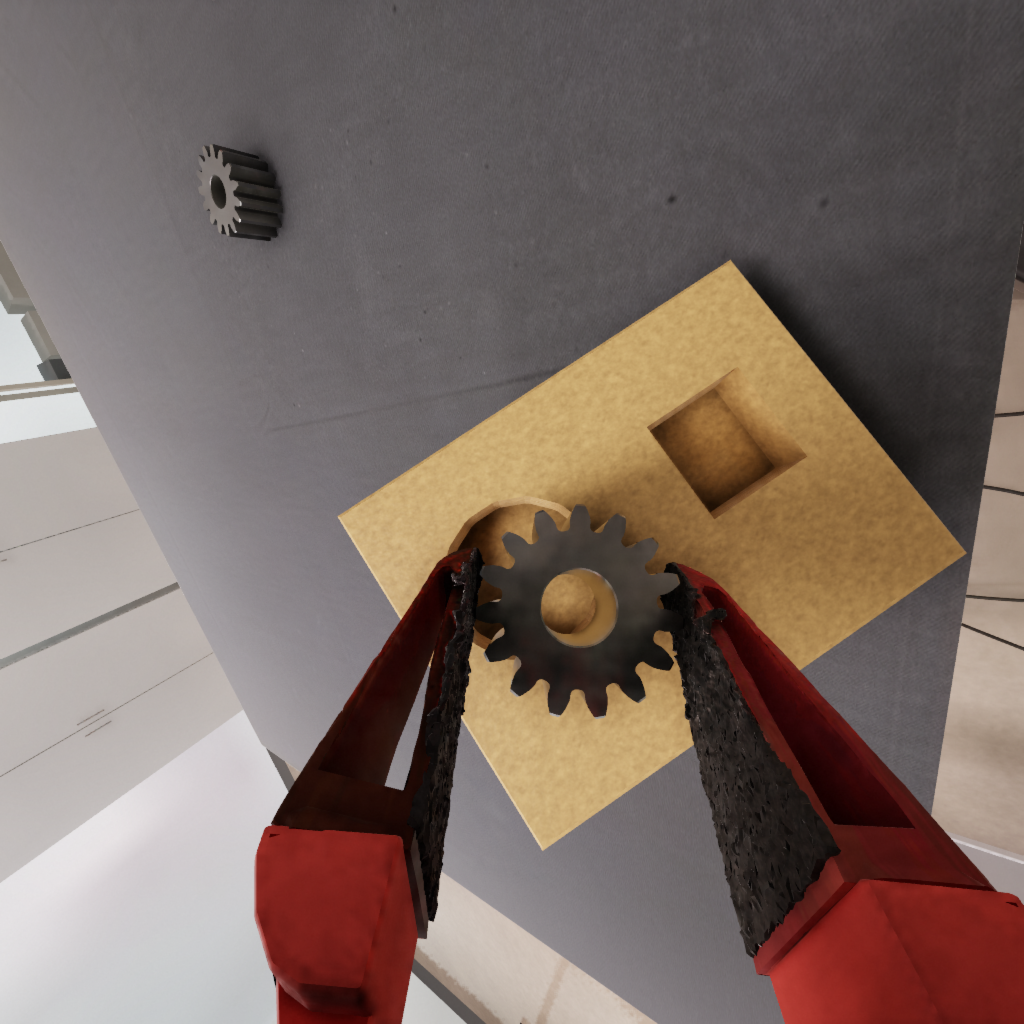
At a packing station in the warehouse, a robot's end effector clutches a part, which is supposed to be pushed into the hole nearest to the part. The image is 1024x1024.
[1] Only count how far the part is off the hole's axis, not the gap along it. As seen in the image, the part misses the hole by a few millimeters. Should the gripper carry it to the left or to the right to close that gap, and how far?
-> To the left, 10.8 mm
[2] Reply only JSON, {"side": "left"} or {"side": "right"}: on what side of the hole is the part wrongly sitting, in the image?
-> {"side": "right"}
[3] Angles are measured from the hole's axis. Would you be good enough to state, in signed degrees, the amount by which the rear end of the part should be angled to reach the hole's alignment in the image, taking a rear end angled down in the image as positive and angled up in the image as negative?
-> +4°
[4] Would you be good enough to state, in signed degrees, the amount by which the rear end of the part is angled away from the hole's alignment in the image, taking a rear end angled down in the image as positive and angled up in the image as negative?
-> -4°
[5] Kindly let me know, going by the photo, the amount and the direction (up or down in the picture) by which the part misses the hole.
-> Down, 6.6 mm
